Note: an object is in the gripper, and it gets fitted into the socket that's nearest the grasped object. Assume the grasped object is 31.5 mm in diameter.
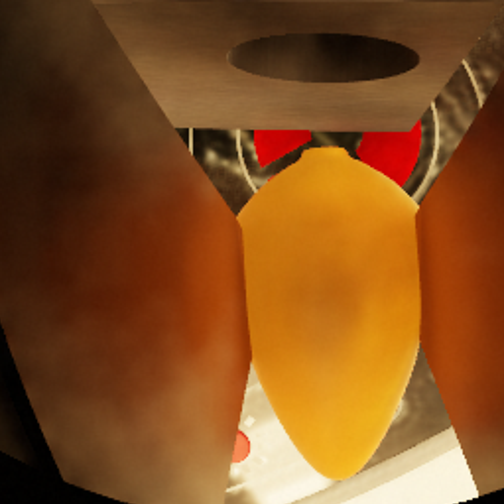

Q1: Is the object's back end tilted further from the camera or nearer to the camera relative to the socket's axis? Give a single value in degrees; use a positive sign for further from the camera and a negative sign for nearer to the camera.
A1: 0

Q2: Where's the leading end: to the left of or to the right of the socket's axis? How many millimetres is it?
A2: Right, 0.3 mm

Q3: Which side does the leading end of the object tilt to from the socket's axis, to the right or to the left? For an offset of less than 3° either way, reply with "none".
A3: Left

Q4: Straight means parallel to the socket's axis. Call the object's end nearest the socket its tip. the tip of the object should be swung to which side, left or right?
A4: right

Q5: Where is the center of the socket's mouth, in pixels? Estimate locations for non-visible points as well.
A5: (323, 61)

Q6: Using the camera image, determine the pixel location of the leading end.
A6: (323, 147)

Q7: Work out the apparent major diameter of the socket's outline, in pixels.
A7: 194 px

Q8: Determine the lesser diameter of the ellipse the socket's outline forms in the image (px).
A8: 50 px

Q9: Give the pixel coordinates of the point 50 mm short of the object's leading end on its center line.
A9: (340, 441)

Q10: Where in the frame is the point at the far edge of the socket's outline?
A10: (323, 82)

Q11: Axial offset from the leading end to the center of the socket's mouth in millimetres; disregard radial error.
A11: 14.2 mm

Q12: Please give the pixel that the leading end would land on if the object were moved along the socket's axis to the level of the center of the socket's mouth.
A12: (325, 64)

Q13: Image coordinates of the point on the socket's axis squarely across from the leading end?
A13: (321, 146)
